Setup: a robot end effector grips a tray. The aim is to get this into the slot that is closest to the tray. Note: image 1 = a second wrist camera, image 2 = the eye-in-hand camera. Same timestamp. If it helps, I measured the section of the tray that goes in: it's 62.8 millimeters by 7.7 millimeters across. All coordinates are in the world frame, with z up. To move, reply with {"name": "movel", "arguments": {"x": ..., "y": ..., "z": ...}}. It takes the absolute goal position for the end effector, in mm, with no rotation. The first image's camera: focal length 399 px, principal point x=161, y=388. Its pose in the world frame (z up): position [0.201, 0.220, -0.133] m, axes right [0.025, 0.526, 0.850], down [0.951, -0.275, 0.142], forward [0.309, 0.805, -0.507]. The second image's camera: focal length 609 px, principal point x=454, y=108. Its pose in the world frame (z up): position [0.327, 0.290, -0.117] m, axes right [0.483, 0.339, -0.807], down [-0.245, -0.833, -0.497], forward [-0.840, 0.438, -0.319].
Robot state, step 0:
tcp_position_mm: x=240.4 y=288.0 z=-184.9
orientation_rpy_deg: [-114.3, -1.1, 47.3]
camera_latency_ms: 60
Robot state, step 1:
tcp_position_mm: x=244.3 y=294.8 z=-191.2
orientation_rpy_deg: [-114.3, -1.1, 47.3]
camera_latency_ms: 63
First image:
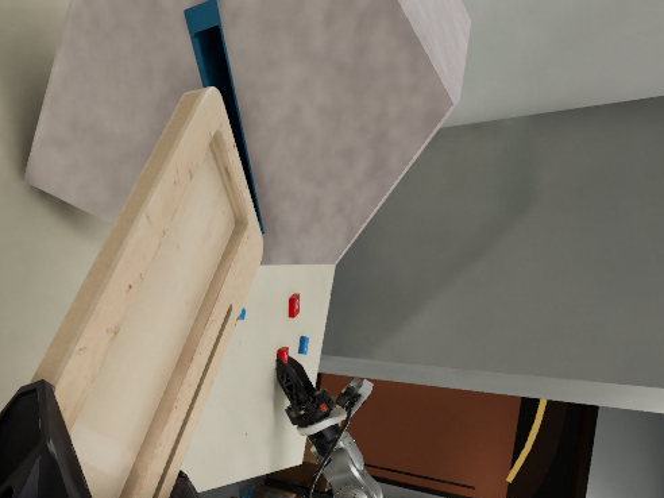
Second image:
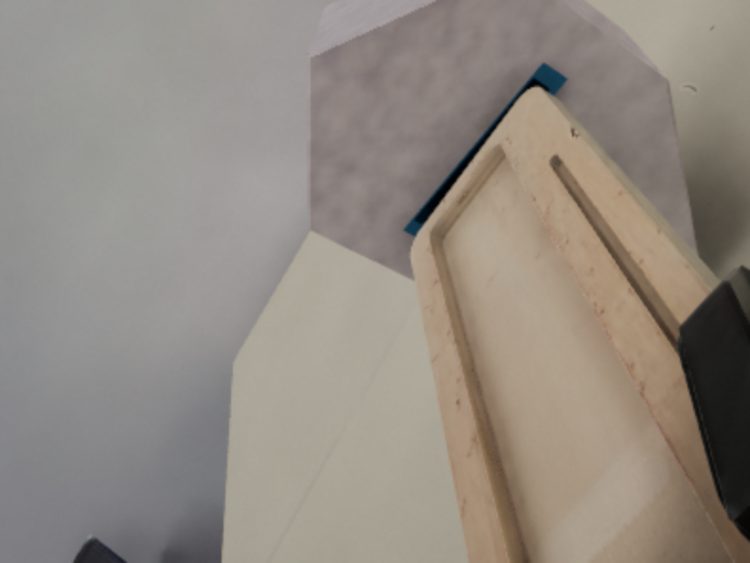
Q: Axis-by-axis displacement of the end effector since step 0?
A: x=3.9 y=6.8 z=-6.3
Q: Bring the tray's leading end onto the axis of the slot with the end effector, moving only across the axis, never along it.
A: {"name": "movel", "arguments": {"x": 242.0, "y": 292.7, "z": -196.6}}
